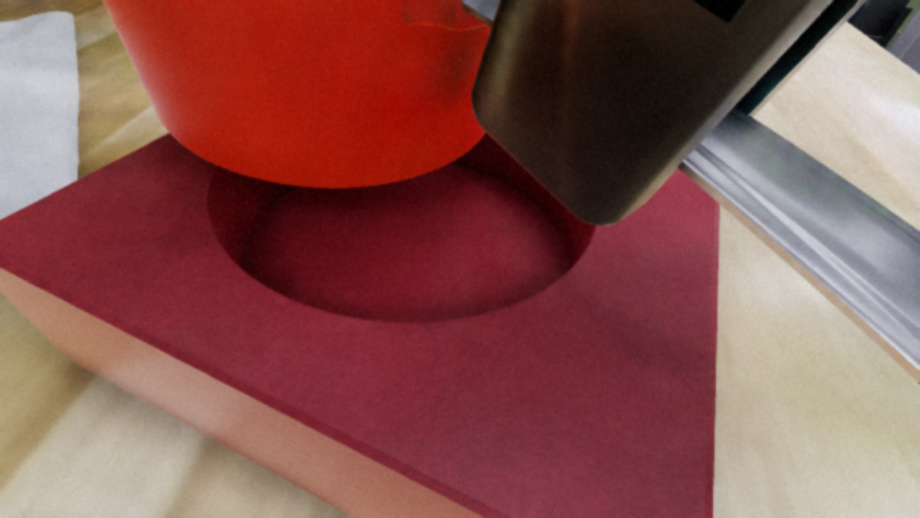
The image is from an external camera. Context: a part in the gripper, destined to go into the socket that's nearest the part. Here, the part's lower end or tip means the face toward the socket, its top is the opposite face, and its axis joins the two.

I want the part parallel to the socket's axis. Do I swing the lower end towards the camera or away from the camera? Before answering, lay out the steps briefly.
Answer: If it were straight, the part would be seen about 65° from end-on
It's seen about 62° from end-on
Its top leans 65 - 62 = 3° towards the camera, so its lower end points away from the camera
So: Towards
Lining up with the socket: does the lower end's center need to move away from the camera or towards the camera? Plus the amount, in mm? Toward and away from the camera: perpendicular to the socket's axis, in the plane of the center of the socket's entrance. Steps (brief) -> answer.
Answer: Lower end at [338, 89], socket at [412, 172]
Gap along the axis ≈ 5.0 mm
Pushed straight in, it lands at [340, 110]
Its miss has a component of 62.3 px away from the camera
Scale that way ≈ 2.45 px/mm
Offset = 62.3 / 2.45 = 25.4 mm
So: Towards, 25.4 mm
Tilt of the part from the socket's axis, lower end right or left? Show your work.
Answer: Lower end at [338, 89]
10 mm back along its center line: [334, 43]
If it were straight, that would be at [332, 42]
The difference has a component of 2.1 px right
At about 5.0 px/mm, that's 2.1 / 5.0 = 0.4 mm
Its top leans asin(0.4 / 10) = 2° that way, so its lower end points left
So: Left
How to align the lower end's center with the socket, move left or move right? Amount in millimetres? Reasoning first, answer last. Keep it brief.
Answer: Lower end at [338, 89], socket at [412, 172]
Gap along the axis ≈ 5.0 mm
Pushed straight in, it lands at [340, 110]
Its miss has a component of 67.8 px left
Scale that way ≈ 4.76 px/mm
Offset = 67.8 / 4.76 = 14.2 mm
So: Right, 14.2 mm
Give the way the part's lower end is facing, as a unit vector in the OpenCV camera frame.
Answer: [-0.13, 0.66, 0.74]
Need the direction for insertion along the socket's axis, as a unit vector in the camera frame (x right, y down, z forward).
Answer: [-0.08, 0.70, 0.71]
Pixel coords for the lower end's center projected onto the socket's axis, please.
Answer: [412, 150]
